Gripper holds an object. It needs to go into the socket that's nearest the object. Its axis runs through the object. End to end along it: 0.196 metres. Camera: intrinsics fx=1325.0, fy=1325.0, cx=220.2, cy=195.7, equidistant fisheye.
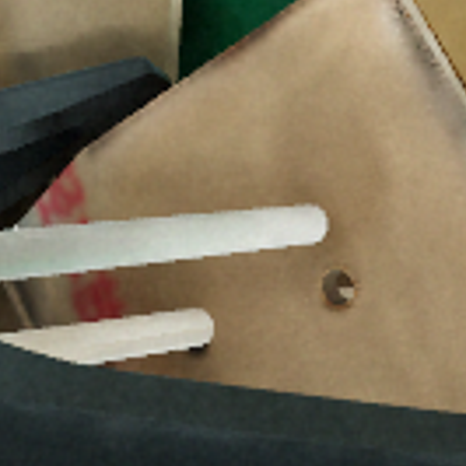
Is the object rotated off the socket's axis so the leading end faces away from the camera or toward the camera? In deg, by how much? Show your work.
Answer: If it were straight, the object would be seen about 30° from end-on
It's seen about 33° from end-on
Its tail end leans 33 - 30 = 3° away from the camera, so its leading end points toward the camera
Final answer: 3° toward
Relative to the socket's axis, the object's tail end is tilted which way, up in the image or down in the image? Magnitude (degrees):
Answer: 3° up
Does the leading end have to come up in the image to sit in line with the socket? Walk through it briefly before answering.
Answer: Leading end at (314, 223), socket at (337, 287)
Gap along the axis ≈ 0.6 mm
Pushed straight in, it lands at (317, 222)
Its miss has a component of 67.8 px up in the image
Scale that way ≈ 7.93 px/mm
Offset = 67.8 / 7.93 = 8.5 mm
Final answer: No
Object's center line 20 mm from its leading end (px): (218, 233)
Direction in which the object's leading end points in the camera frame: [0.60, -0.04, 0.80]
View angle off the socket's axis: 30°
